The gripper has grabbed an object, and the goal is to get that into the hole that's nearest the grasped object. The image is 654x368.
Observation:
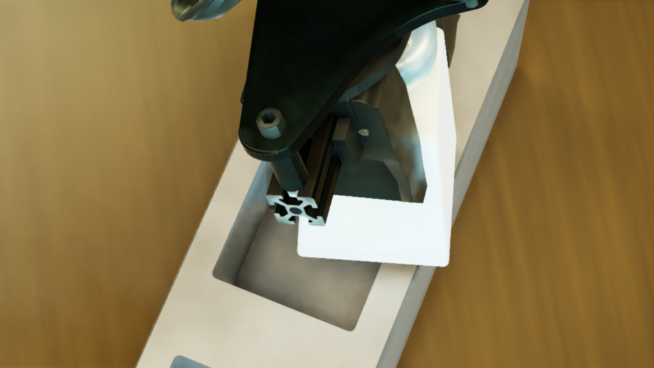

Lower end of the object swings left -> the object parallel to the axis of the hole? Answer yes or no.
Yes
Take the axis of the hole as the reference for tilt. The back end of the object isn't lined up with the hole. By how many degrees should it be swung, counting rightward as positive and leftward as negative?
+4°
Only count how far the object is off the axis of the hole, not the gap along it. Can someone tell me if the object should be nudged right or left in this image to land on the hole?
It should be nudged left.
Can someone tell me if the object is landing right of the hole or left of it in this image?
It's landing right of it.
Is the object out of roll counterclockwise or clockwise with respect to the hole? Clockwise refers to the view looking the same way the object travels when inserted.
Counterclockwise
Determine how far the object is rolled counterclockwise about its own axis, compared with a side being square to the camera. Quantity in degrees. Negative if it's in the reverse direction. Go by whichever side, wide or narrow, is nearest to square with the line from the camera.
-7
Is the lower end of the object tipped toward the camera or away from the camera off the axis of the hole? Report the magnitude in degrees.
3 degrees toward
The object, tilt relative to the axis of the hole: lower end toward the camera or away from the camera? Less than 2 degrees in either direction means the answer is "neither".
Toward
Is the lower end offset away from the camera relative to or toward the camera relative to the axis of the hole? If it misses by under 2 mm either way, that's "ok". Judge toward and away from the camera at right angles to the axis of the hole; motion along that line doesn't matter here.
Away
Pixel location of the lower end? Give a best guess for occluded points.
(377, 196)
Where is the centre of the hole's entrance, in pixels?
(309, 238)
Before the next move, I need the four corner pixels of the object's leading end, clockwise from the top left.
(309, 126), (456, 132), (448, 268), (296, 261)
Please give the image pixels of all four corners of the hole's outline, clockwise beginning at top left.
(267, 147), (408, 198), (353, 332), (208, 279)
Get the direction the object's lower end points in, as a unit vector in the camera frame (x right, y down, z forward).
[0.05, 0.47, 0.88]
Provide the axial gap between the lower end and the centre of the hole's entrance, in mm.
3
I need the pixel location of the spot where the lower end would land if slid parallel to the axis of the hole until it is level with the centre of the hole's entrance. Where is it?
(377, 201)
